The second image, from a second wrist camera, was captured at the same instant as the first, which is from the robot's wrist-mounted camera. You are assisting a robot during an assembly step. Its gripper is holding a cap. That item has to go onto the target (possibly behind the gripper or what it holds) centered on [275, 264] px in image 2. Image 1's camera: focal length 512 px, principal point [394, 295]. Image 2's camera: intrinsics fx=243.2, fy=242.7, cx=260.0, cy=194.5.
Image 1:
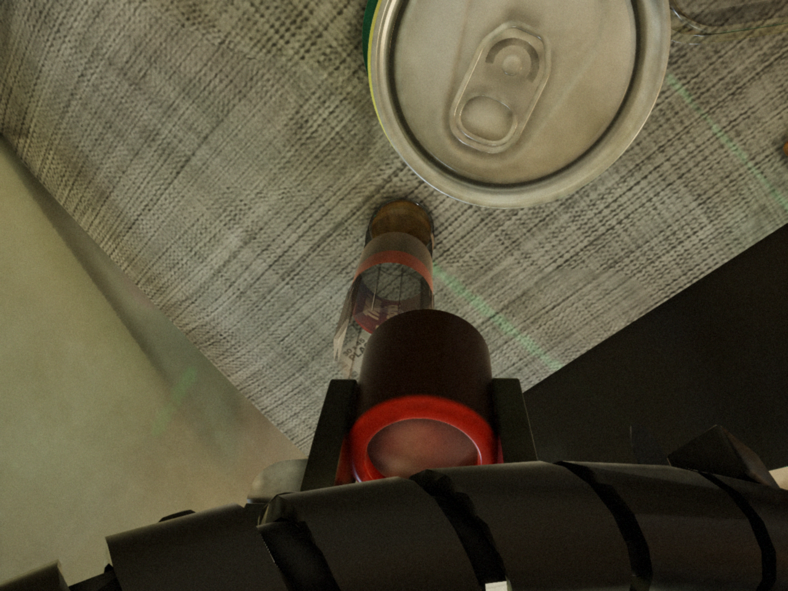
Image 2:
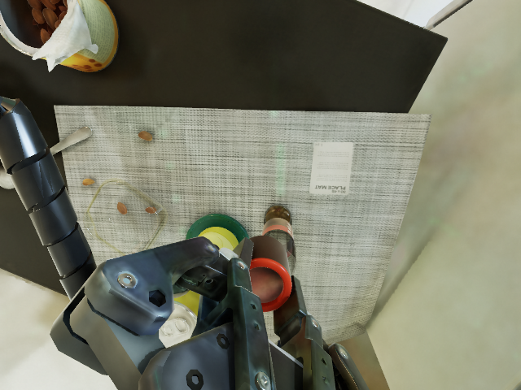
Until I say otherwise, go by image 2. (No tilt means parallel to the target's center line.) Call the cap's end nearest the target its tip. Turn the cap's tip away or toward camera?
toward
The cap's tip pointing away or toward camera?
away
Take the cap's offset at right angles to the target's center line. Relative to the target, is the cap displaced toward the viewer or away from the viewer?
Toward the viewer
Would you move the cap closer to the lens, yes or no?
No
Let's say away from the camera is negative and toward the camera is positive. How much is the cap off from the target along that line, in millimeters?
+7.3 mm
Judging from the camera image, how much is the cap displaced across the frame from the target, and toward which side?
10.9 mm toward the left
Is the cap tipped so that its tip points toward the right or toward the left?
Its tip points toward the left.
